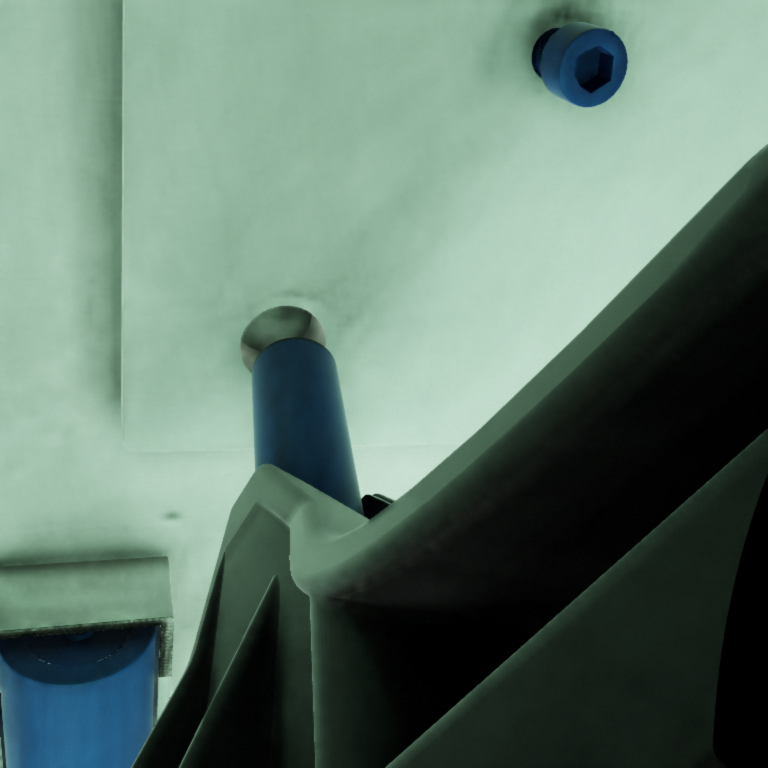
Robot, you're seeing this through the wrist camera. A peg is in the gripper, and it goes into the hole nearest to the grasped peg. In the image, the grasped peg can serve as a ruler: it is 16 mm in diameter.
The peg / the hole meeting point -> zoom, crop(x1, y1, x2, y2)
crop(190, 240, 460, 510)
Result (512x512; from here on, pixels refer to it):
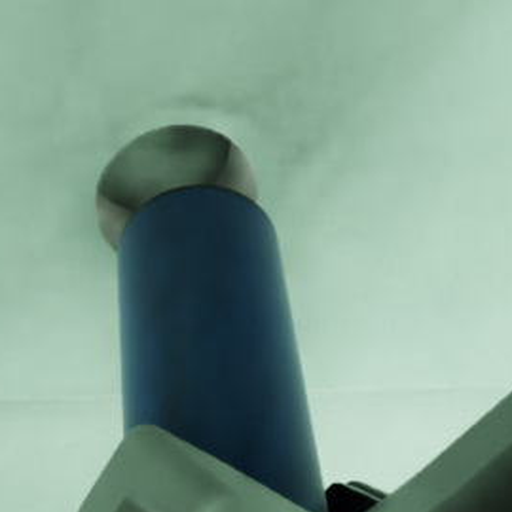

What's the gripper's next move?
Swing the peg's rear end 8 degrees right and 2 degrees toward the camera, pivoting on its leading end. Move the peg 0.8 mm toward the camera. Then guide it straight in.
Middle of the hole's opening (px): [177, 200]
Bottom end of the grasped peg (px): [198, 251]
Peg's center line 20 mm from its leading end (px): [211, 374]
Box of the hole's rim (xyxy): [96, 125, 256, 270]
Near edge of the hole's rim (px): [150, 131]
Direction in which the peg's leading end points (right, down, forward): [-0.14, -0.56, 0.82]
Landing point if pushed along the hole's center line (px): [180, 206]
